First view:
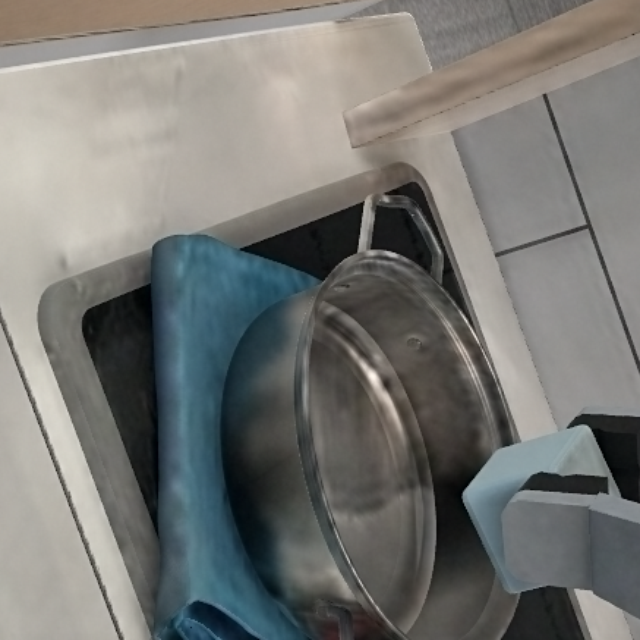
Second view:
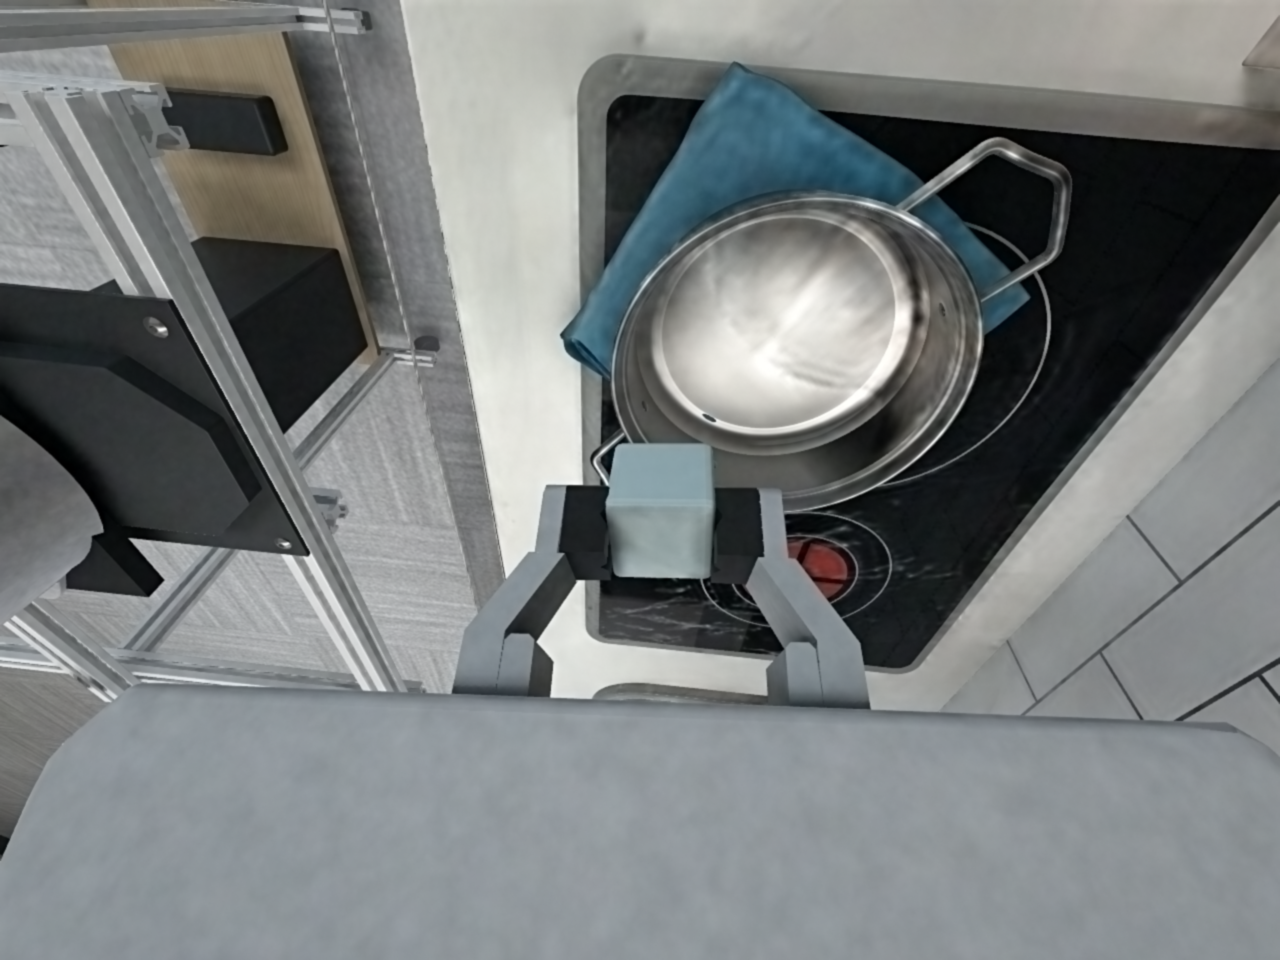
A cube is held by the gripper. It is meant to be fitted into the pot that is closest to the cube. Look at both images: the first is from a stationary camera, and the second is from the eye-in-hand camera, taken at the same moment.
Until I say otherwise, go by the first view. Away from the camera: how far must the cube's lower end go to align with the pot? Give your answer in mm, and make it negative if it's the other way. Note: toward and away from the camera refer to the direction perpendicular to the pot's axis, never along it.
28
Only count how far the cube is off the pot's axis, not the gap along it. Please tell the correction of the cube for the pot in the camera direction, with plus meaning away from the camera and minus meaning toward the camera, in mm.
+28 mm
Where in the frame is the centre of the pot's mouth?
[425, 451]
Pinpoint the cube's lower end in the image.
[499, 521]
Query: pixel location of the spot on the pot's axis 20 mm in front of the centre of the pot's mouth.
[497, 433]
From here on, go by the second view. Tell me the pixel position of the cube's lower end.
[664, 479]
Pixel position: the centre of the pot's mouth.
[785, 389]
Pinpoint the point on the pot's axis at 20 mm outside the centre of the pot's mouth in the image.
[794, 431]
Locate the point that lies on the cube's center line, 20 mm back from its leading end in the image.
[661, 534]
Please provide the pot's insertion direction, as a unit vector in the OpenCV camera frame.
[0.08, -0.67, 0.74]
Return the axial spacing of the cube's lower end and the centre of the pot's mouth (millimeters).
29 mm
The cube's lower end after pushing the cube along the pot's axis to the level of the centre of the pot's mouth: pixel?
[669, 413]
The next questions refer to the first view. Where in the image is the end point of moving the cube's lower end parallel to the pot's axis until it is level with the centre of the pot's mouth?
[384, 546]
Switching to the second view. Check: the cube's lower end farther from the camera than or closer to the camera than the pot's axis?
farther
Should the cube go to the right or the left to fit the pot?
It should go to the right.
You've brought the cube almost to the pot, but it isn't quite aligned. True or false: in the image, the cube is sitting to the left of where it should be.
True
